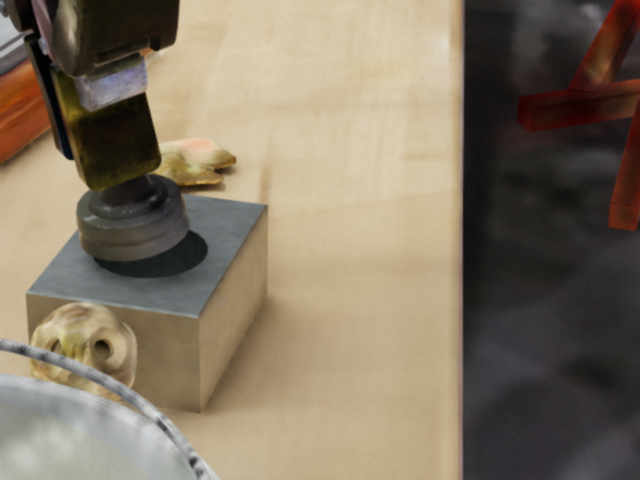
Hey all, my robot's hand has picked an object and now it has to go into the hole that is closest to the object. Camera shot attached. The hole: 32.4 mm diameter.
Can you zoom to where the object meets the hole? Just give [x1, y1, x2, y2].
[0, 80, 240, 320]
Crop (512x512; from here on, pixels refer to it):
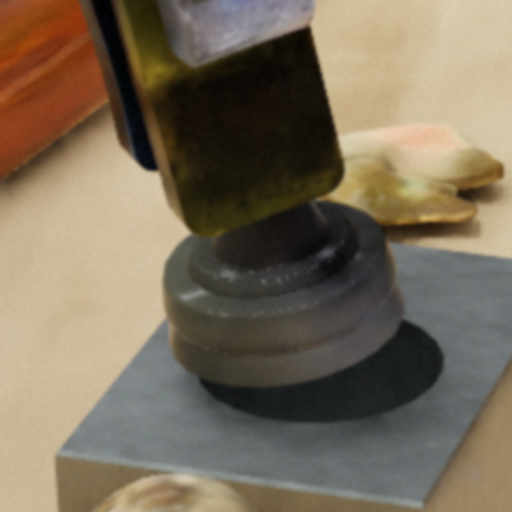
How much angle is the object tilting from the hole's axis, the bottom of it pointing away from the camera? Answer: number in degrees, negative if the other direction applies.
3
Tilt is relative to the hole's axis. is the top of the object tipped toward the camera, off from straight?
yes
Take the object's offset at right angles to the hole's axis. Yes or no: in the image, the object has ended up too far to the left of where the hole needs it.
Yes
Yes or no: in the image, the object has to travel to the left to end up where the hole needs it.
No
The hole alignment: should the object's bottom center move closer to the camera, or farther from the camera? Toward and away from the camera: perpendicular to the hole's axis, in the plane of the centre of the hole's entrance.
farther
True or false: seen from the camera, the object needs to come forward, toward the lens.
False
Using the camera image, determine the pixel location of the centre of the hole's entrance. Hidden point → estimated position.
(320, 362)
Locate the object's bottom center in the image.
(287, 321)
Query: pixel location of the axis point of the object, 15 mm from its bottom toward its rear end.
(267, 222)
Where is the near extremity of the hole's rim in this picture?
(322, 423)
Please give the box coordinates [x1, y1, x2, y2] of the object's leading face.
[169, 259, 405, 387]
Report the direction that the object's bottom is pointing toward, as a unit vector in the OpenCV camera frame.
[0.11, 0.84, 0.53]
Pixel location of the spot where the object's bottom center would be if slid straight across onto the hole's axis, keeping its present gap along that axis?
(318, 312)
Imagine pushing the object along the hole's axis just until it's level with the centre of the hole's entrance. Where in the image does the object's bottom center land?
(289, 371)
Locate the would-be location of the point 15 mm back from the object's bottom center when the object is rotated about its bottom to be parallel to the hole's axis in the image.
(284, 218)
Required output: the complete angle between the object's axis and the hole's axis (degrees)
9°
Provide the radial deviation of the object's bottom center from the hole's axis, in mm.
4.7 mm
